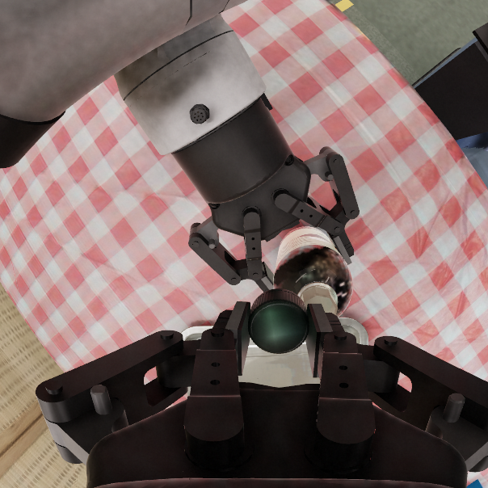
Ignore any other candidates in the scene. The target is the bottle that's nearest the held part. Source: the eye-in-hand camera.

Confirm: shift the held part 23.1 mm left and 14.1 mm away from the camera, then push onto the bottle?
No. That move goes the wrong way. Move the held part 23.1 mm right and 14.1 mm away from the camera. Then push it straight on.
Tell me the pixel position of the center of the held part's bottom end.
(278, 314)
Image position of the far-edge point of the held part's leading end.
(281, 339)
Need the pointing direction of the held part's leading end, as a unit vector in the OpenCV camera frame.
[0.00, -0.08, 1.00]
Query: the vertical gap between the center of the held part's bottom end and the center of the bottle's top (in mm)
33.1 mm
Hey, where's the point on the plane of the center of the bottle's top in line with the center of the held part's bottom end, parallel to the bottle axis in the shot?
(280, 293)
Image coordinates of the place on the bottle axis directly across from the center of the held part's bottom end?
(324, 334)
